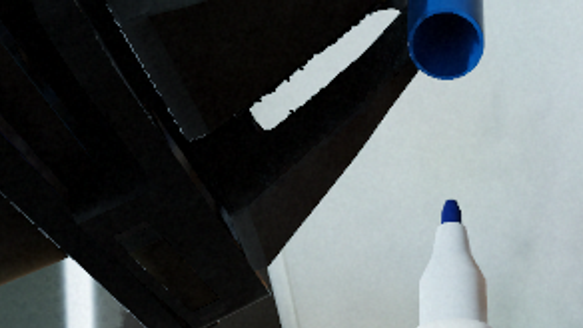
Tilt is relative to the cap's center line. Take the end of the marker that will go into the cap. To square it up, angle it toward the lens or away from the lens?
Away from the lens

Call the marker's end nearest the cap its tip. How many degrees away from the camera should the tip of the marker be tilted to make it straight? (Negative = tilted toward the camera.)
6°

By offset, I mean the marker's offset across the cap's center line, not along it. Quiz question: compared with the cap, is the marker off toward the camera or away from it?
Away from it

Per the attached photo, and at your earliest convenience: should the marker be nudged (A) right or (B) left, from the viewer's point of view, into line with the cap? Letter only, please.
B

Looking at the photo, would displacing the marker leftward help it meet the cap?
Yes

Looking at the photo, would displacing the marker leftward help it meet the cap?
Yes
